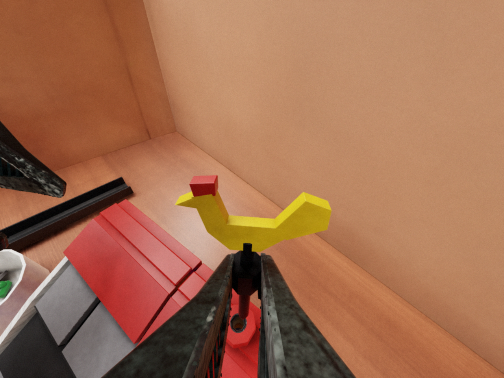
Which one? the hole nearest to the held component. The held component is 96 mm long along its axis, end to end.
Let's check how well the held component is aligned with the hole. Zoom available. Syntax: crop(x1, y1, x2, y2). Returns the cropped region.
crop(200, 270, 300, 370)
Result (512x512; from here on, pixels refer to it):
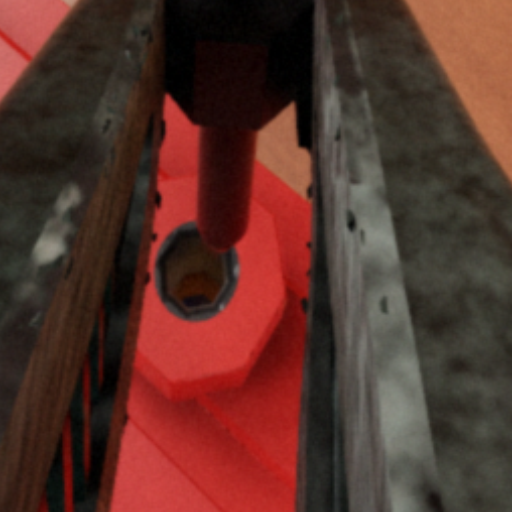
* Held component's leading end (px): (221, 241)
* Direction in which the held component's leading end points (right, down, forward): [-0.05, 0.81, 0.58]

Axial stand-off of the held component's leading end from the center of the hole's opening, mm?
Unclear when looking along the axis: probably 13 to 30 mm. A side view would settle it.
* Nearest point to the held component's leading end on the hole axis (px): (196, 234)
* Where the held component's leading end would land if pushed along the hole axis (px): (219, 275)

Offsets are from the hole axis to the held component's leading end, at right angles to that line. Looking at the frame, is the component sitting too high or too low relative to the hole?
Too low

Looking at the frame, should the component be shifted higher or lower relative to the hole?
Higher

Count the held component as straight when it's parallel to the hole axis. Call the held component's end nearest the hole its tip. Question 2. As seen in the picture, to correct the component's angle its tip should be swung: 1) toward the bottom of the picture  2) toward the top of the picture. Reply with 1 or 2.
2

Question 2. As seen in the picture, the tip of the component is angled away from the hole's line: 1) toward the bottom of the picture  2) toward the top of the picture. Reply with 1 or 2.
1
